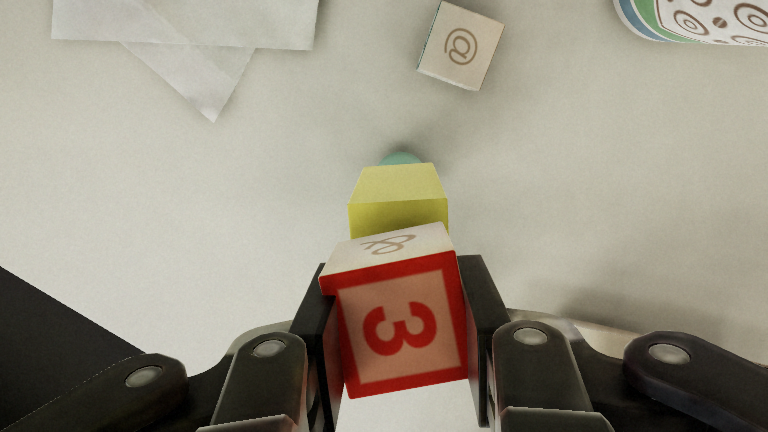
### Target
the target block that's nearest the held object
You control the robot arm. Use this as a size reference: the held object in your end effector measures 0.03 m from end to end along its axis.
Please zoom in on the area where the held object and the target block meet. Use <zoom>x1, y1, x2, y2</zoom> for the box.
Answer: <zoom>320, 130, 570, 380</zoom>
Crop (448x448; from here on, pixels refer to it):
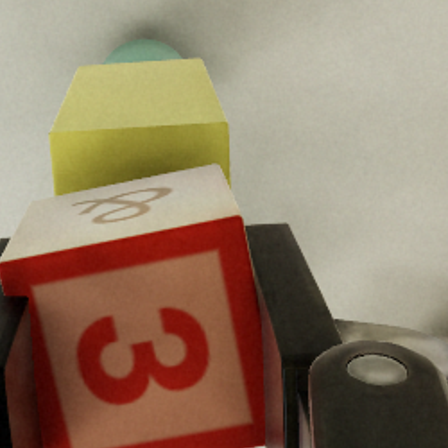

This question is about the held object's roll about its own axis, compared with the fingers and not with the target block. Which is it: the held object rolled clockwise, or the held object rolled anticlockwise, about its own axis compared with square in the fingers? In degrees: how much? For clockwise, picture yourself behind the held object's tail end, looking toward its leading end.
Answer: 8.2° anticlockwise

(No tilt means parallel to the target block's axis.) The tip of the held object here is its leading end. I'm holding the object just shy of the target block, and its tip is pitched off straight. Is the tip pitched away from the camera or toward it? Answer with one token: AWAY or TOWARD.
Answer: AWAY

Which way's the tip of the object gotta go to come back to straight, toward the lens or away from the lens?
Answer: Toward

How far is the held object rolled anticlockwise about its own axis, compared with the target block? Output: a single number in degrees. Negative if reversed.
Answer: 8.4

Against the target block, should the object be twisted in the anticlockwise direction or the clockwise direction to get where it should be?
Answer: clockwise

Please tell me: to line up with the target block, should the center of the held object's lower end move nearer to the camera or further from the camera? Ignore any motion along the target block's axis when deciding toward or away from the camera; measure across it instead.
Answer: nearer

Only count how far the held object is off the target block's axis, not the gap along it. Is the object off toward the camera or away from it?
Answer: away
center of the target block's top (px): (143, 212)
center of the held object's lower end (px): (143, 272)
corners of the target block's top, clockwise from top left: (46, 131), (230, 120), (235, 289), (62, 297)
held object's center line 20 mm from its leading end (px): (143, 322)
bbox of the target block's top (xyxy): [46, 120, 235, 297]
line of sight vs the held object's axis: 19.4°
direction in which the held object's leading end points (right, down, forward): [0.03, -0.19, 0.98]
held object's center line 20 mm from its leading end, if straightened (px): (143, 334)
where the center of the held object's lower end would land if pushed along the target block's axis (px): (143, 257)
